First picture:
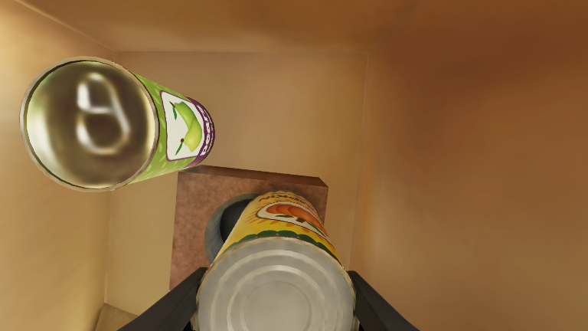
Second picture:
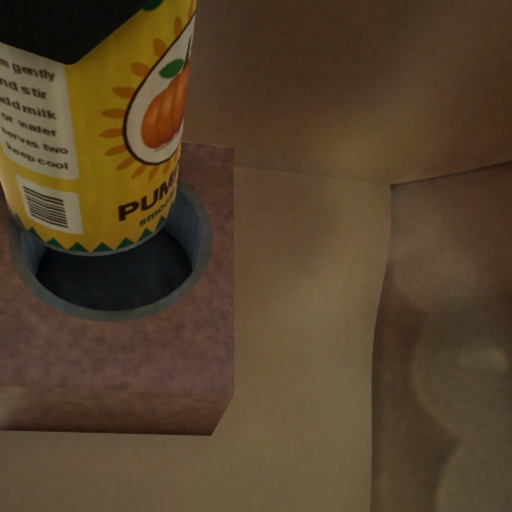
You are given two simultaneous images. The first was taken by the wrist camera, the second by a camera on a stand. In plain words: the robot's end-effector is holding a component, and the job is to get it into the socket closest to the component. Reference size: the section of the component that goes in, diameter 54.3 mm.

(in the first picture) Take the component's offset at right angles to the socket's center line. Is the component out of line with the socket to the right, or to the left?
right
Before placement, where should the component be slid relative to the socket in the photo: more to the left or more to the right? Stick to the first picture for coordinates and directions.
It should be slid more to the left.
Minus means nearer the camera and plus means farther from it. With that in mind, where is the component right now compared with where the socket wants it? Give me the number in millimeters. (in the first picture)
-10 mm
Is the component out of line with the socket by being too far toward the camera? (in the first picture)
Yes
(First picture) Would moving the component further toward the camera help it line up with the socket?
No
